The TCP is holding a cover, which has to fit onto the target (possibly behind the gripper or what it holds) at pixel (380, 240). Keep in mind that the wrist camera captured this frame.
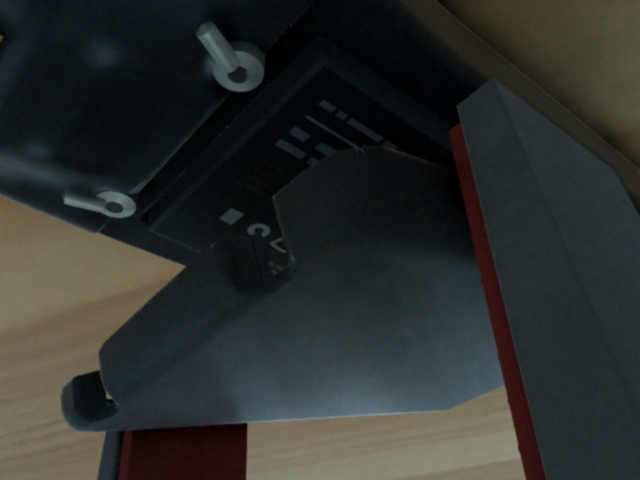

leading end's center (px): (402, 320)
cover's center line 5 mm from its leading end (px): (412, 350)
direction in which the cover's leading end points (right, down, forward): [-0.26, -0.86, 0.45]
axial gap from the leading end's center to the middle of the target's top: 24.2 mm
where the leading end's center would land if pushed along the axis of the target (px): (391, 204)
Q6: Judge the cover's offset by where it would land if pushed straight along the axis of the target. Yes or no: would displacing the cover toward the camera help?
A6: No
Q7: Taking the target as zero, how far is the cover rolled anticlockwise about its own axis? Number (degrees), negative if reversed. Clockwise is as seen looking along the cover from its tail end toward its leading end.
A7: 0
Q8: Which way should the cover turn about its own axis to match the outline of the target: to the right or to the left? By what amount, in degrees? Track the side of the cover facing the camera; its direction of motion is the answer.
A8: 0°
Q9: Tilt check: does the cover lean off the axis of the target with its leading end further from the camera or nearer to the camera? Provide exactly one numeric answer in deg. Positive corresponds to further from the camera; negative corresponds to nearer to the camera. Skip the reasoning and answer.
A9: -11
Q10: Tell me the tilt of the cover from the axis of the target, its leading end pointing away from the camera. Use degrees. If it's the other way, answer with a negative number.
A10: -11
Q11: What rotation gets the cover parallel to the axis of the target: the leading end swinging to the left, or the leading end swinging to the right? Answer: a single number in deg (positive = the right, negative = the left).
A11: +13
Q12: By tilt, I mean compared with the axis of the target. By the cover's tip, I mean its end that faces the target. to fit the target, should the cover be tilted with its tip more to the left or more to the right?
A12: right
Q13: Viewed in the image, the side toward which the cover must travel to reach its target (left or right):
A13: Left
